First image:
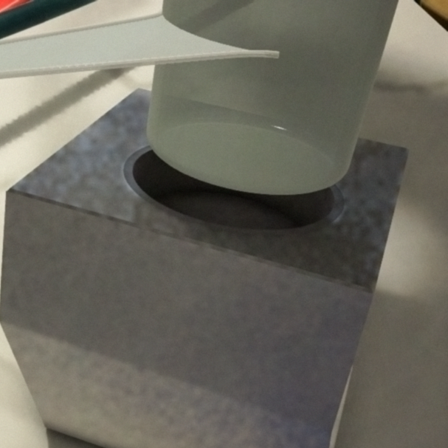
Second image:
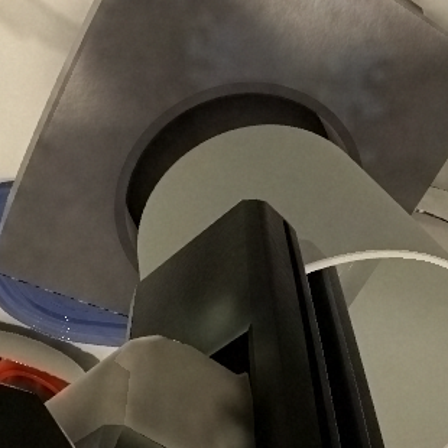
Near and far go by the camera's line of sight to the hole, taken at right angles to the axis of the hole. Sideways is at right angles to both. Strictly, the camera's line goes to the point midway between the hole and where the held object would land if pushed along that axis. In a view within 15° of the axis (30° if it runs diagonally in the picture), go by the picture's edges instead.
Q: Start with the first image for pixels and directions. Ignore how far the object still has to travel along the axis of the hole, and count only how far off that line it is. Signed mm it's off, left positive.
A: -1.4 mm

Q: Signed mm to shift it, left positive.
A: 1.4 mm

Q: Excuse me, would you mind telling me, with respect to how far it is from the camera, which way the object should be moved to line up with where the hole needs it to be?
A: Farther from the camera

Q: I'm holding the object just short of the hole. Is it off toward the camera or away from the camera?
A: It's off toward the camera.

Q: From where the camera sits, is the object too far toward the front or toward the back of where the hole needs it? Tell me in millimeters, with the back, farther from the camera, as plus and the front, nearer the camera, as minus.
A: -1.7 mm
